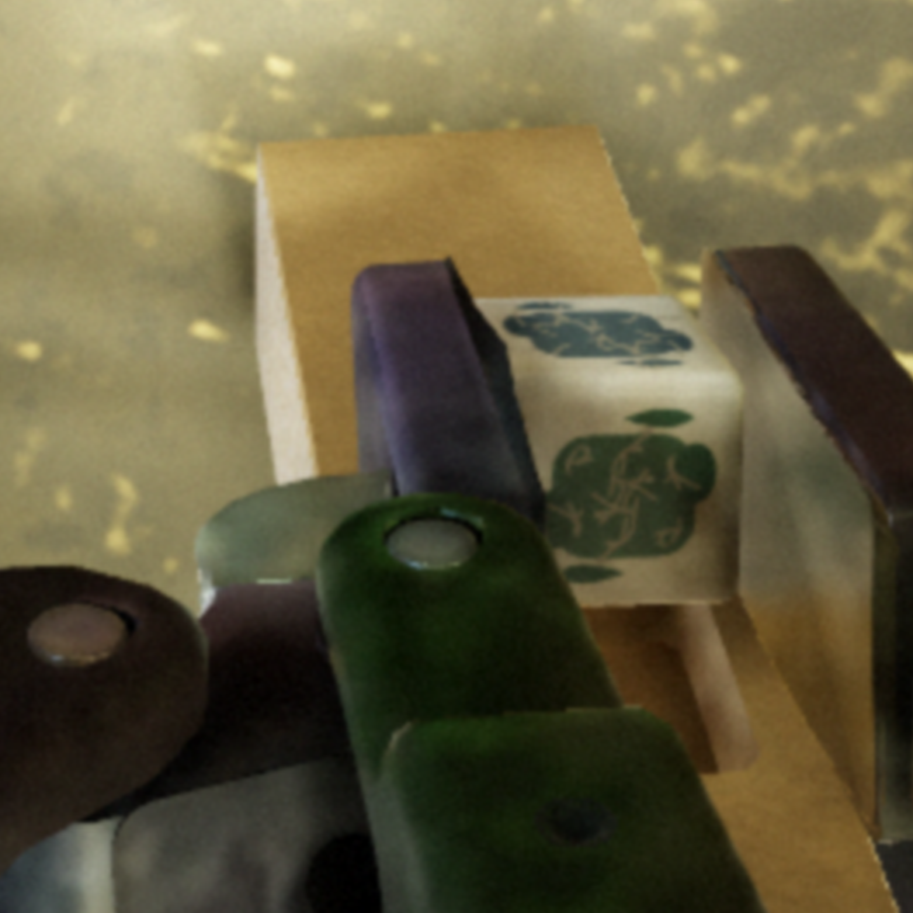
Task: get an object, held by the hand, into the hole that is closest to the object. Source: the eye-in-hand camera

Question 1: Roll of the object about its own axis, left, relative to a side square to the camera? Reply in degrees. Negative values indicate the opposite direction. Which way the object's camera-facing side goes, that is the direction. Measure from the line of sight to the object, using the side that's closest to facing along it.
-14

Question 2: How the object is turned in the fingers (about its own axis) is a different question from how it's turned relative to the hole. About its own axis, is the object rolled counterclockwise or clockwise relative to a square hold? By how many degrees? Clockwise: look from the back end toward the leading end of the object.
2 degrees counterclockwise

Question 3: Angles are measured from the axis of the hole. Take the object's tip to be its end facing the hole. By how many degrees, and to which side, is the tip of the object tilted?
3° to the right

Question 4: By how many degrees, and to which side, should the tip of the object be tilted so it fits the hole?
3° to the left

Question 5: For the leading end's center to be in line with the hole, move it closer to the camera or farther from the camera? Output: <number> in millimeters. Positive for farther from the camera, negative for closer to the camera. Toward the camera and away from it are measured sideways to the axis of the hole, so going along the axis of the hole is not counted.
-2.0

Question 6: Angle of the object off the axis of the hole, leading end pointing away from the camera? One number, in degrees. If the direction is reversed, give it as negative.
-19

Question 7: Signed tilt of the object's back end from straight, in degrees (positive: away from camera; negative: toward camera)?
+19°
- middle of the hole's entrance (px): (579, 661)
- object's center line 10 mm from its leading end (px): (597, 417)
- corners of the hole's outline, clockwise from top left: (408, 563), (688, 545), (766, 769), (457, 790)
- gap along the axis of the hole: 7.8 mm
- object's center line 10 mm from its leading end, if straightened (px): (602, 444)
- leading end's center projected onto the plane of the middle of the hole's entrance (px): (584, 639)
